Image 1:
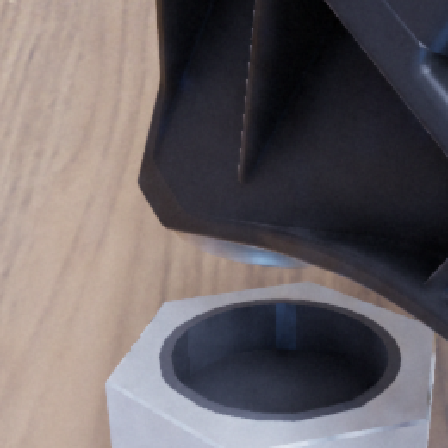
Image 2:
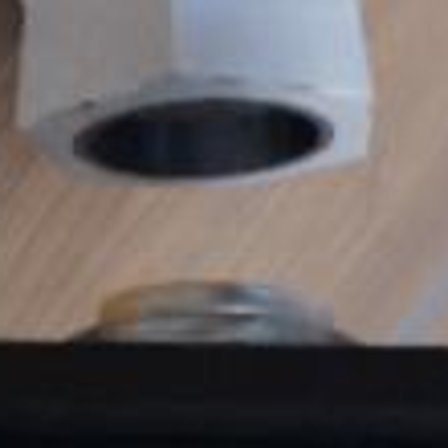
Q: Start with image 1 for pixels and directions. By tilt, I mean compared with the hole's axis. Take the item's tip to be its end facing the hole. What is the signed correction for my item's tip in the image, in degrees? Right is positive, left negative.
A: 6°
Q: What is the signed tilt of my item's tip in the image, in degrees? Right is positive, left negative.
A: -6°
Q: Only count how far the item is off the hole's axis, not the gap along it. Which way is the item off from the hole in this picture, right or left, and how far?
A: Left, 1.8 mm
